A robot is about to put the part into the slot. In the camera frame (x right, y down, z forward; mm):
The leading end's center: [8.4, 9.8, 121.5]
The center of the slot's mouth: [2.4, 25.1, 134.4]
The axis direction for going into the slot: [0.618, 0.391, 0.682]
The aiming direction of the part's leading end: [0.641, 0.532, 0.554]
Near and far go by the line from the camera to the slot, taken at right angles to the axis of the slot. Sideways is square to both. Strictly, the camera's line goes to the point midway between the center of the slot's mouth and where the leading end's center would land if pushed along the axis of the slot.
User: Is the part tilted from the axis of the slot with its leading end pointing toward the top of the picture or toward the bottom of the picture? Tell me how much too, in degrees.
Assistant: 7° down
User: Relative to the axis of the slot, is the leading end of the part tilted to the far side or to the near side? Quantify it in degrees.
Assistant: 8° to the near side
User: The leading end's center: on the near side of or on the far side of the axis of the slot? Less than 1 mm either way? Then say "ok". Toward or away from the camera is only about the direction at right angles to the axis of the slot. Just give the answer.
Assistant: Near side
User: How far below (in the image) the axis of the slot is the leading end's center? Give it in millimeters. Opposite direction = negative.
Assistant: -15.0
